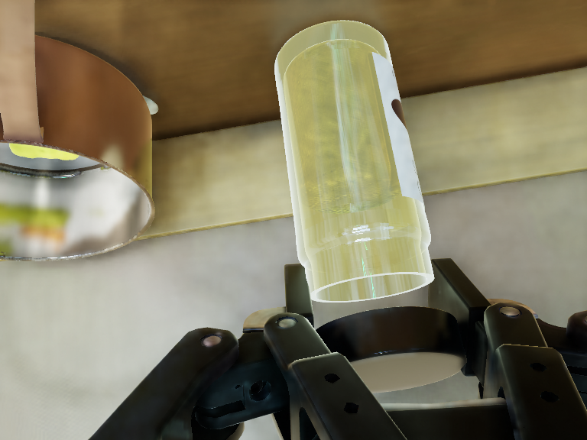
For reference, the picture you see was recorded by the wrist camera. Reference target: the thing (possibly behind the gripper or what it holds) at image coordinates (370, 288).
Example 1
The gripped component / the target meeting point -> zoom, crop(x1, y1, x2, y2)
crop(270, 160, 550, 440)
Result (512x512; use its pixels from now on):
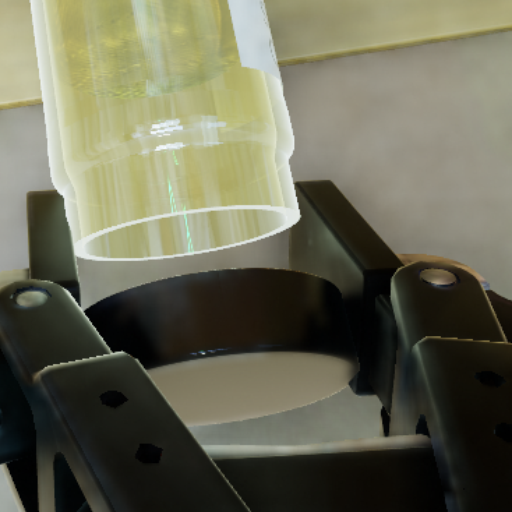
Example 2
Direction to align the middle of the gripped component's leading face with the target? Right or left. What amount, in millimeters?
0.7 mm left
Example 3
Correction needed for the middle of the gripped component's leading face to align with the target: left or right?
left
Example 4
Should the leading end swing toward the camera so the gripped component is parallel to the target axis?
yes
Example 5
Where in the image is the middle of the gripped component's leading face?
(203, 319)
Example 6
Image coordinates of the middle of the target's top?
(184, 235)
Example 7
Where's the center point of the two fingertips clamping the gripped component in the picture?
(177, 233)
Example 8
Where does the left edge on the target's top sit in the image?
(71, 253)
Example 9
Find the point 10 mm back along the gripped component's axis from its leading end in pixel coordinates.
(214, 381)
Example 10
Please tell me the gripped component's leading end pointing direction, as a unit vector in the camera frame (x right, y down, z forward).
[-0.08, -0.85, 0.53]
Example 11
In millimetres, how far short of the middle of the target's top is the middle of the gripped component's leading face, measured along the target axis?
14.0 mm
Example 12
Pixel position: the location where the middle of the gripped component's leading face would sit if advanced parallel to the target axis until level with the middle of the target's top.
(188, 235)
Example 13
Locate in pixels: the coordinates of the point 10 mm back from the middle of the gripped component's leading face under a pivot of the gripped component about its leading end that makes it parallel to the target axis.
(214, 383)
